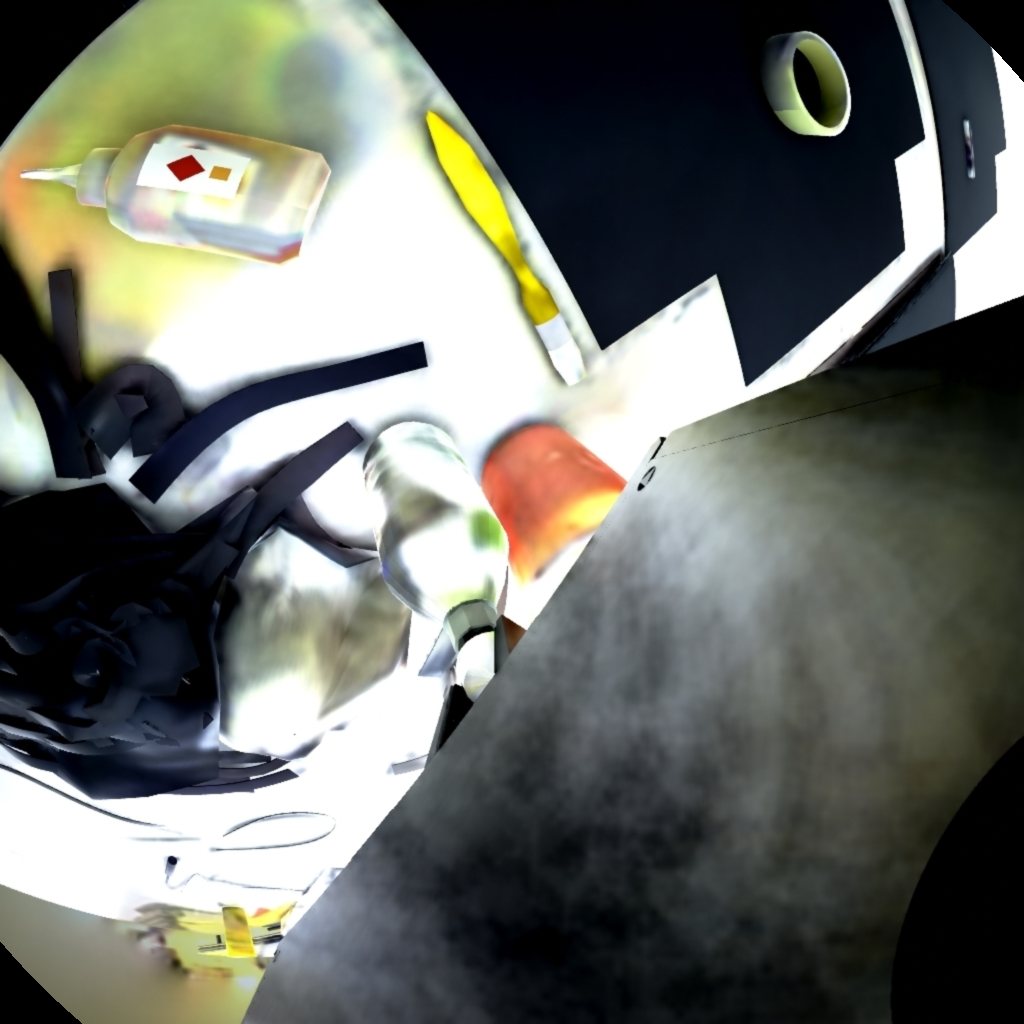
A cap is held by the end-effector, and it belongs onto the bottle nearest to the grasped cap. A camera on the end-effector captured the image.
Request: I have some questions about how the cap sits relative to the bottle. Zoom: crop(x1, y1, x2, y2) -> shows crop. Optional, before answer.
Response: crop(410, 600, 530, 720)
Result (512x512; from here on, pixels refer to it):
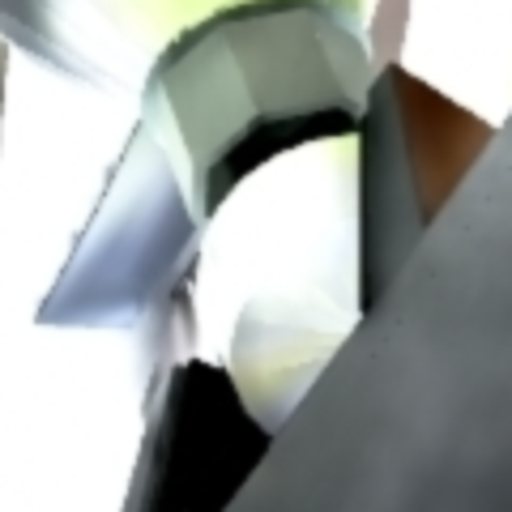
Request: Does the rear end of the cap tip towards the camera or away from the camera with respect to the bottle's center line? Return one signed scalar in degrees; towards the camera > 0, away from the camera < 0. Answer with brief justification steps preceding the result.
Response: If it were straight, the cap would be seen about 57° from end-on
It's seen about 34° from end-on
Its rear end leans 57 - 34 = 23° towards the camera, so its leading end points away from the camera
So: 23
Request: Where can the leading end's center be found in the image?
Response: (335, 252)
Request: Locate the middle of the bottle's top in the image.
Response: (297, 175)
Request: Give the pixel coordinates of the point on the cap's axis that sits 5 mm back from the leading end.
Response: (348, 277)
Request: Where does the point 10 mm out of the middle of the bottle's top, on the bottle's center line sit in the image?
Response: (329, 249)
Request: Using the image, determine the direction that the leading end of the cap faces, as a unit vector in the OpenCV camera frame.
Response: [-0.29, -0.22, 0.93]
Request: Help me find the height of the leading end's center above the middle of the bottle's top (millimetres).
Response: 10.8 mm
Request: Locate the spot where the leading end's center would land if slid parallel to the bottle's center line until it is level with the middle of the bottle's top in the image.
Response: (300, 172)
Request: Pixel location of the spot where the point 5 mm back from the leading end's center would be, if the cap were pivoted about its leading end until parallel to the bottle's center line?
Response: (352, 290)
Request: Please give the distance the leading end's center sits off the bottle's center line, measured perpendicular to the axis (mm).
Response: 0.5 mm
